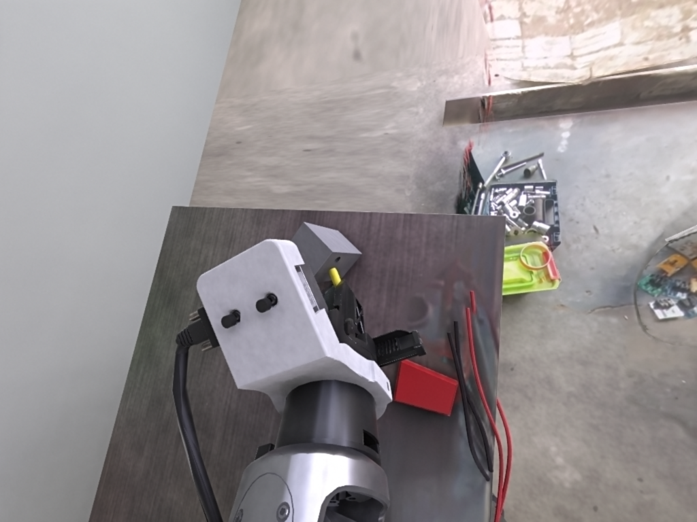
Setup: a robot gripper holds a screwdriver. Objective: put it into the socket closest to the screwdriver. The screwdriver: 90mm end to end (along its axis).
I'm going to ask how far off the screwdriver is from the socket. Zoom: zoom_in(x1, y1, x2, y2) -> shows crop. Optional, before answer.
zoom_in(290, 220, 390, 320)
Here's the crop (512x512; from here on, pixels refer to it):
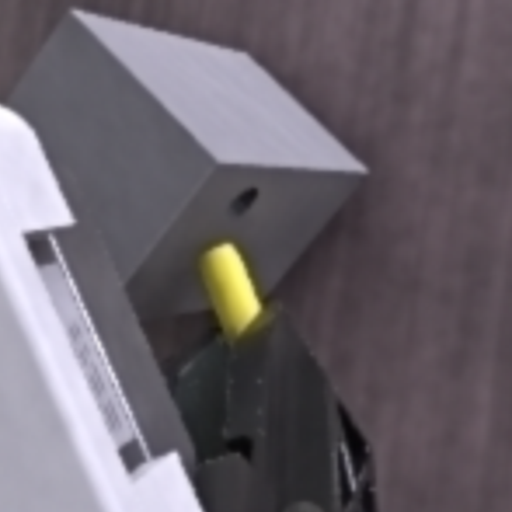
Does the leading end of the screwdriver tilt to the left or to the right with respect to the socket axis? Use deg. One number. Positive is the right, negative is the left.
22
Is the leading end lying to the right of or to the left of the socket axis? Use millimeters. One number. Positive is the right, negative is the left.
-10.1
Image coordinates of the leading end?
(215, 251)
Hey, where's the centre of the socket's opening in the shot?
(241, 204)
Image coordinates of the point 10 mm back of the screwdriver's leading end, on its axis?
(233, 298)
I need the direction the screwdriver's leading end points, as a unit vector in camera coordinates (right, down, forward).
[-0.37, -0.91, 0.18]
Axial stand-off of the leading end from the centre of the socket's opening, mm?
3.6 mm
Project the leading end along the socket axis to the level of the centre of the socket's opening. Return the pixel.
(203, 238)
